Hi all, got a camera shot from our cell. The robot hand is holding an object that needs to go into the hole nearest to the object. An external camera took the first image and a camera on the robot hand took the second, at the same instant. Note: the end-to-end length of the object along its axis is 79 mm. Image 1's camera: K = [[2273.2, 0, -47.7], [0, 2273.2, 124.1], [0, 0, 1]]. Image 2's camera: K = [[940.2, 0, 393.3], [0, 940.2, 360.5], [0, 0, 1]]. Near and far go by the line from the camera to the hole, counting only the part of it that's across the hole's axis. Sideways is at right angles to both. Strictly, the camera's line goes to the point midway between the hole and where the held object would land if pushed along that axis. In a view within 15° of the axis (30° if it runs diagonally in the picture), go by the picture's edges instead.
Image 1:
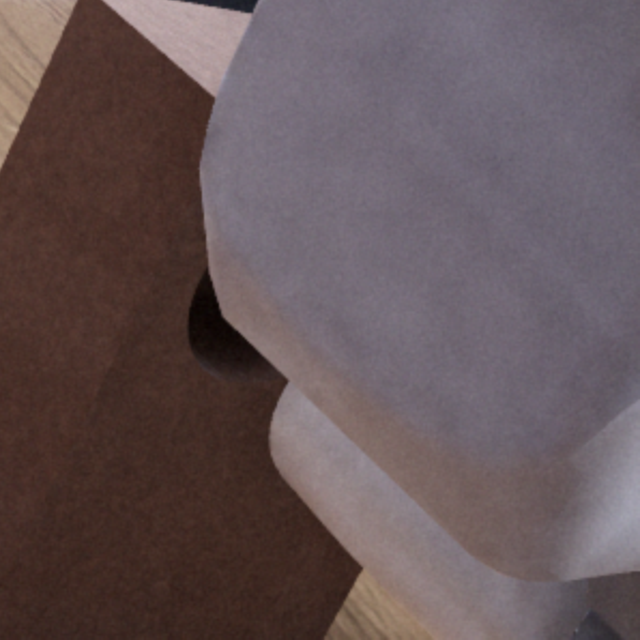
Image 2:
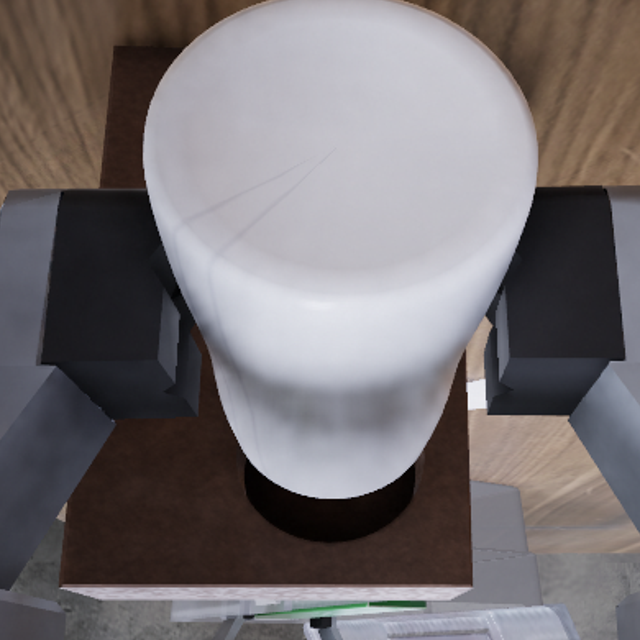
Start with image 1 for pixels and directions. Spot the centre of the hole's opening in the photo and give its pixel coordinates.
(294, 285)
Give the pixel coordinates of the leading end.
(369, 391)
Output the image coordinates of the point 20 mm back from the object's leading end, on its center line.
(478, 497)
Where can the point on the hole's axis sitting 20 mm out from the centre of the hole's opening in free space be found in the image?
(395, 379)
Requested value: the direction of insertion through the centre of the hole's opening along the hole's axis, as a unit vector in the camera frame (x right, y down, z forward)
[-0.49, -0.51, 0.71]
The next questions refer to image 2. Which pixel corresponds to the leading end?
(333, 410)
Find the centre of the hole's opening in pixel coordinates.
(331, 455)
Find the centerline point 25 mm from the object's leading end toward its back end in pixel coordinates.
(335, 359)
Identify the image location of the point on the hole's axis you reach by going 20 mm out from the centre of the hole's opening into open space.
(332, 427)
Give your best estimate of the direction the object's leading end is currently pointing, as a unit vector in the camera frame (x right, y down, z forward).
[-0.07, 0.32, 0.95]
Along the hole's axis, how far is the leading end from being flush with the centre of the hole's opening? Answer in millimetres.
17.7 mm
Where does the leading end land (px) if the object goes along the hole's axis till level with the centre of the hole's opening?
(332, 436)
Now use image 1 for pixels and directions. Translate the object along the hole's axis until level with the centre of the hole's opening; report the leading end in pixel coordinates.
(281, 308)
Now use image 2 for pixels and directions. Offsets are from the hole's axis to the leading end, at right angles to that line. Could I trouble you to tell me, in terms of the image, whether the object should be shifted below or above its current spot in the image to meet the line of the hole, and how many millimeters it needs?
Below, 3.4 mm
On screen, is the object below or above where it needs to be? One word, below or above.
above
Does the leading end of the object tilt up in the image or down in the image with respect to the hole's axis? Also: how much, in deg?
down, 1°
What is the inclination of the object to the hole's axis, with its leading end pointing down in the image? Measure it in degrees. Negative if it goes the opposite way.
1
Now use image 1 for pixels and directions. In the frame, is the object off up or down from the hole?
down
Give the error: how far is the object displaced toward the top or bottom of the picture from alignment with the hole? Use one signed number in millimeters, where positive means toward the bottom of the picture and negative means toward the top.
+3.1 mm
